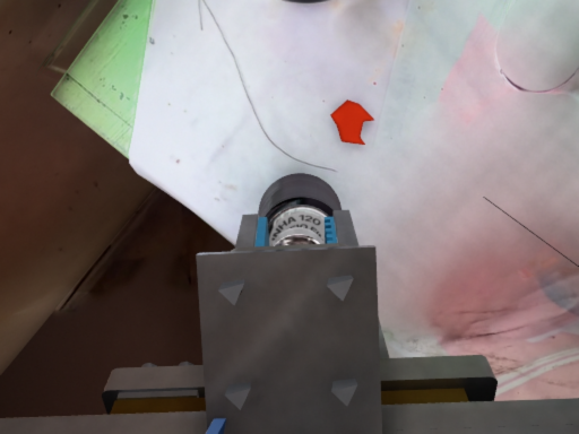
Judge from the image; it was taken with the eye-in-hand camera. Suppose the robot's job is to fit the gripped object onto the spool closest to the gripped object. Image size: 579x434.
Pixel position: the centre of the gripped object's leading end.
(298, 252)
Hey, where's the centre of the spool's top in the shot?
(301, 245)
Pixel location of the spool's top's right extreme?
(341, 245)
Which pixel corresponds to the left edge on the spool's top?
(262, 245)
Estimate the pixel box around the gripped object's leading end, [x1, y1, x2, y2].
[270, 226, 326, 278]
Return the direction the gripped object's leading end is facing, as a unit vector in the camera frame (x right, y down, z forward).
[0.02, -0.32, 0.95]
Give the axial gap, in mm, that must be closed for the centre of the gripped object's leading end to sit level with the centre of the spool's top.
Unclear from nearly end-on: about 0 to 21 mm. A side view would settle it.
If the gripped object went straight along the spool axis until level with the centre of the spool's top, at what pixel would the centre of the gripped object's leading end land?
(298, 246)
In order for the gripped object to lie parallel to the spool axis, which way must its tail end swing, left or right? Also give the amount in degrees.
Unclear from this view: somewhere between 14 deg left and 14 deg right. A closer look or another angle would help.
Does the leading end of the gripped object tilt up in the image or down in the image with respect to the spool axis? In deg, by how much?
Hard to tell from this view: probably between 17 deg up and 11 deg down. A closer look or another angle would help.
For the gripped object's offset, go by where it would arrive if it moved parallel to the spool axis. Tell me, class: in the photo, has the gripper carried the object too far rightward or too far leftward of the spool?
It has carried it too far leftward.
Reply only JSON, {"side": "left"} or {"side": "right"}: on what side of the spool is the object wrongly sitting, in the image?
{"side": "left"}
